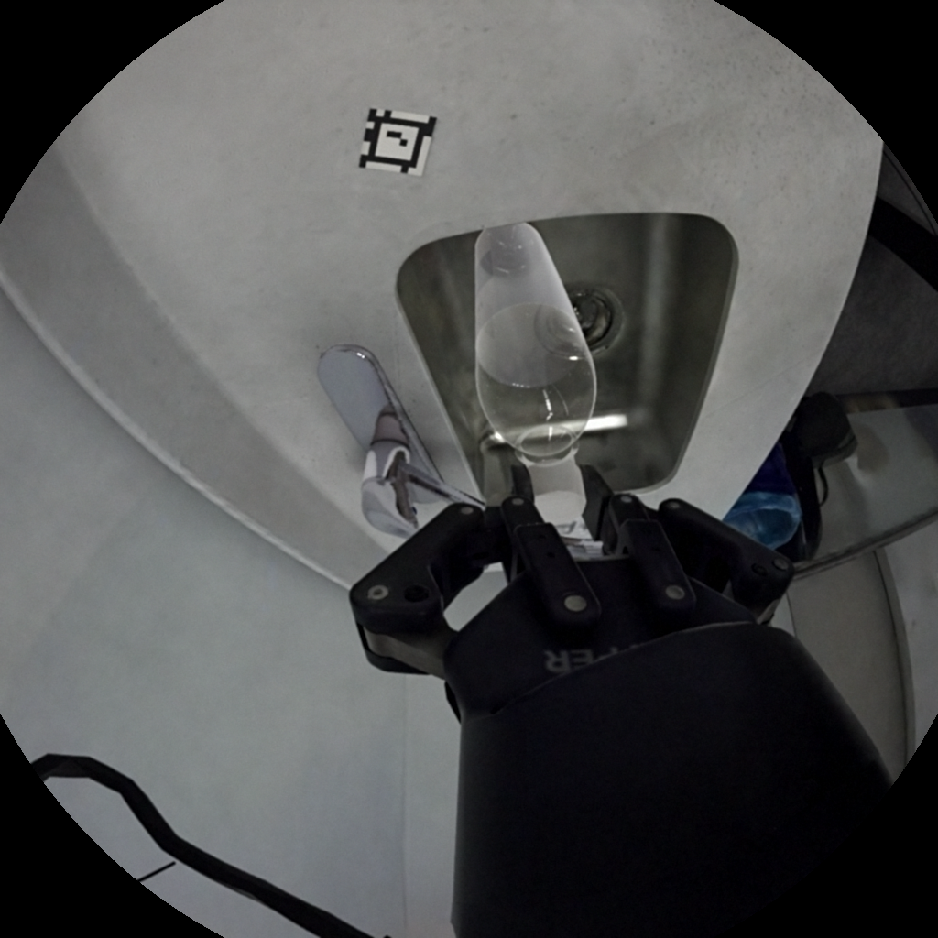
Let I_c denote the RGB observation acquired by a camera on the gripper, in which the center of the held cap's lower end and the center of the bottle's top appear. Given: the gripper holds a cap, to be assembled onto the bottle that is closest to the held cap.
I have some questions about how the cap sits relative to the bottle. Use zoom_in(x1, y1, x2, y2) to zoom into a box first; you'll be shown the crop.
zoom_in(470, 380, 610, 520)
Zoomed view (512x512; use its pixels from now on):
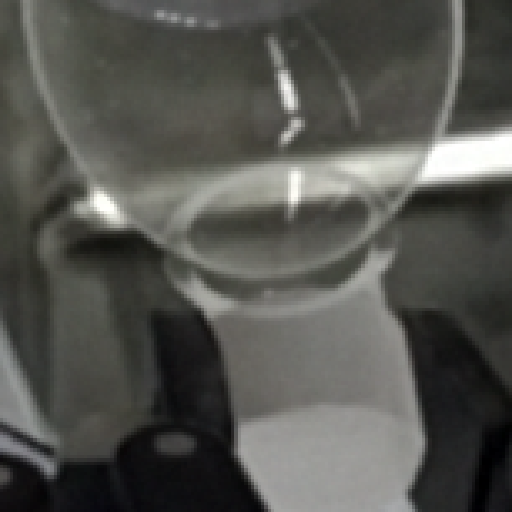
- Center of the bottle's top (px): (282, 252)
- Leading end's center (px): (296, 359)
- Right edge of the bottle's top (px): (399, 235)
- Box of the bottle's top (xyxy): [163, 174, 398, 319]
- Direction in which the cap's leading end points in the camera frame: [0.02, -0.79, 0.62]
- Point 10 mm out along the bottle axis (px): (290, 311)
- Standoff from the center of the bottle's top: 18 mm
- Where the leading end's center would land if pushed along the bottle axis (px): (280, 252)
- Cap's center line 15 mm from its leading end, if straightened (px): (309, 460)
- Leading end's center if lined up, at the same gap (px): (297, 359)
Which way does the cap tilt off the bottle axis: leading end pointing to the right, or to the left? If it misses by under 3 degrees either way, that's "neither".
neither
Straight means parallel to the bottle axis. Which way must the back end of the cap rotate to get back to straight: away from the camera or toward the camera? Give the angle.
Away from the camera, 4°
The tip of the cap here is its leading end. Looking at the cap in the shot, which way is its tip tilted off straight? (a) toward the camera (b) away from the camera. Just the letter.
b
